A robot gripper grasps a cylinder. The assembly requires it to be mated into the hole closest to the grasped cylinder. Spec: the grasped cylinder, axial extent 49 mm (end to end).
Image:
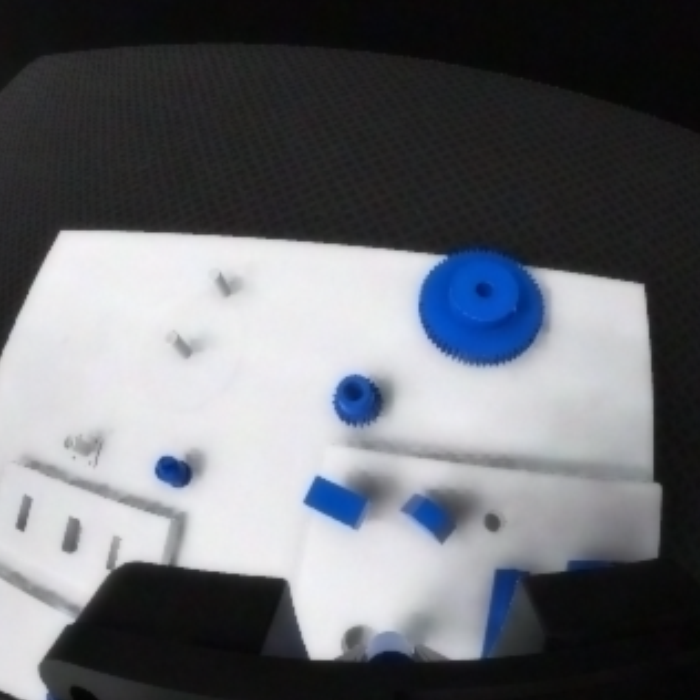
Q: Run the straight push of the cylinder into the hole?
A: Not yet. Swing the cylinder's rear end 3.4° to the left, pivoting on its leading end. Shift the cylinder 11.2 mm to the left. Then guide it straight in.
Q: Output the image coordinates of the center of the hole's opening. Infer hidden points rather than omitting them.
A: (362, 645)
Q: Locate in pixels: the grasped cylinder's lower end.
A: (389, 650)
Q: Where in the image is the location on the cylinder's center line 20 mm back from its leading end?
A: (389, 659)
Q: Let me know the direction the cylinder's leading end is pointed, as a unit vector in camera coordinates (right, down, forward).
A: [0.01, 0.45, 0.89]
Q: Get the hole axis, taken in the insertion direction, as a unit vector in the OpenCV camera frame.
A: [0.07, 0.43, 0.90]
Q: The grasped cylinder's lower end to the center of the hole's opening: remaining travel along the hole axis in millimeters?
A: Unclear from nearly end-on: roughly 0 to 18 mm. A side view would help.
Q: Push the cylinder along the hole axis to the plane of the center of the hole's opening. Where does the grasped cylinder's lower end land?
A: (390, 645)
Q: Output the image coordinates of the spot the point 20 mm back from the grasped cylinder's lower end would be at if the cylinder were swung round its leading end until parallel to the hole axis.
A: (386, 660)
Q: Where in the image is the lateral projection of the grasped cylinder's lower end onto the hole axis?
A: (359, 650)
